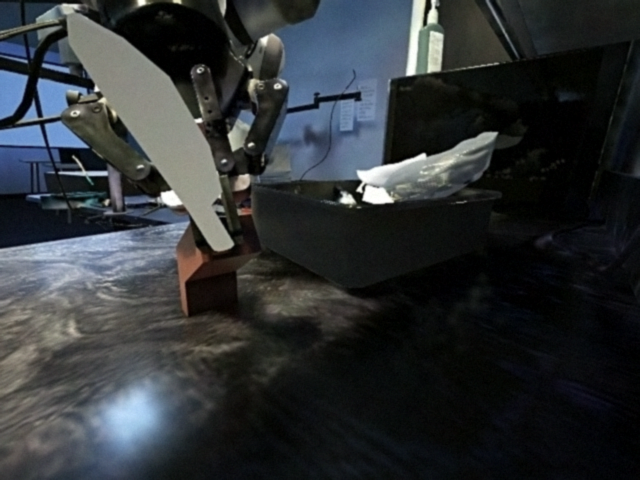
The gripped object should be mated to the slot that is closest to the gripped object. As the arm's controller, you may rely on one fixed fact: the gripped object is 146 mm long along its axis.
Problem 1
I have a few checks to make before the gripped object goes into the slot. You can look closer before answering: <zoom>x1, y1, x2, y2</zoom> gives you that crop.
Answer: <zoom>170, 180, 280, 290</zoom>
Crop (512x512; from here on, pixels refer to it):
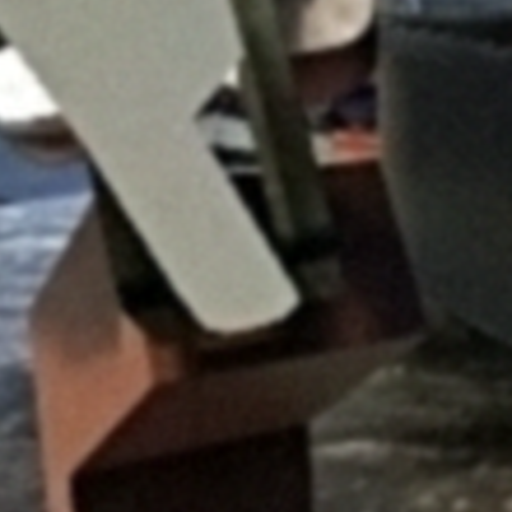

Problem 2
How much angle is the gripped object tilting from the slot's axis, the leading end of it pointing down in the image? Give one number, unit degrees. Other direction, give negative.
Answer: -6

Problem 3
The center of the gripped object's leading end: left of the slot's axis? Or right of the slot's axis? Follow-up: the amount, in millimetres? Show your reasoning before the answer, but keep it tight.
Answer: Leading end at (253, 321), slot at (244, 335)
Gap along the axis ≈ 5.8 mm
Pushed straight in, it lands at (240, 334)
Its miss has a component of 3.6 px left
Scale that way ≈ 7.54 px/mm
Offset = 3.6 / 7.54 = 0.5 mm
=> Left, 0.5 mm

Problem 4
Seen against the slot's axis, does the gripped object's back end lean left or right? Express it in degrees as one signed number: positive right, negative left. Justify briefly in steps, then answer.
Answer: Leading end at (253, 321)
50 mm back along its center line: (191, 196)
If it were straight, that would be at (398, 177)
The difference has a component of 192.7 px left
At about 10.0 px/mm, that's 192.7 / 10.0 = 19.3 mm
Its back end leans asin(19.3 / 50) = 23° that way, so its leading end points right
=> -23

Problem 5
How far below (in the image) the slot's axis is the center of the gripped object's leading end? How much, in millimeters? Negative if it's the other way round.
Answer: 0.0

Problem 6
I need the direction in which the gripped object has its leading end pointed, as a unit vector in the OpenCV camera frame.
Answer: [-0.18, 0.27, 0.94]

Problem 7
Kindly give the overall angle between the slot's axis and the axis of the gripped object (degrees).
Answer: 24°
